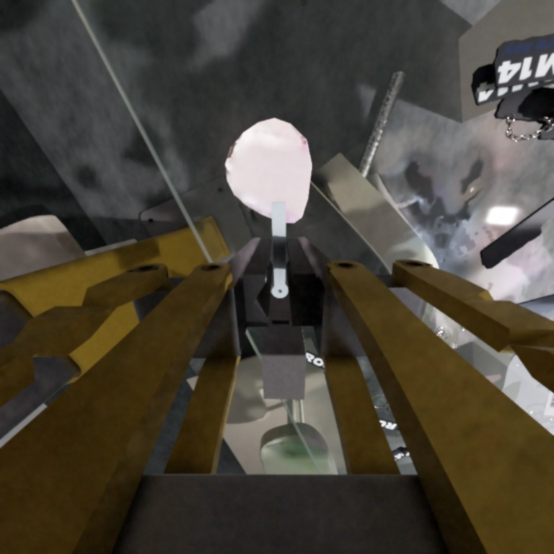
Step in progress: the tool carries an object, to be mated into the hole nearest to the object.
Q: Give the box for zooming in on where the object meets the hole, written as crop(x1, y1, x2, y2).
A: crop(210, 230, 350, 370)
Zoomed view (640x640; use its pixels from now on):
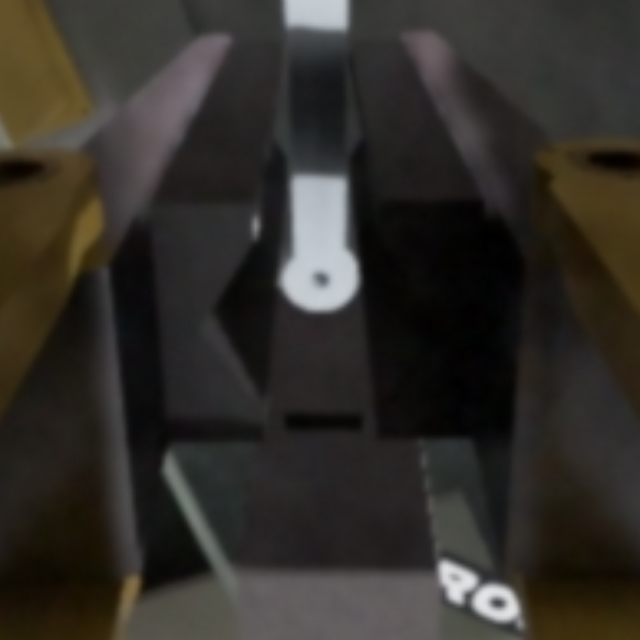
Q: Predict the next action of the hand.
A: Swing the object's tail end 8 degrees to the far side, pivoting on its leading end. Move the object 6.3 mm to the far side. Then slide it straight in.
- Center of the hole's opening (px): [323, 421]
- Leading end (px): [320, 306]
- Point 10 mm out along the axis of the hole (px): [322, 372]
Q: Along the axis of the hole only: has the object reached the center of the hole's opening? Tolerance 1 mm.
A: No
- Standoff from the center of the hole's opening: 26.2 mm
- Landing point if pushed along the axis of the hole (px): [321, 442]
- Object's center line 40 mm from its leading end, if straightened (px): [317, 59]
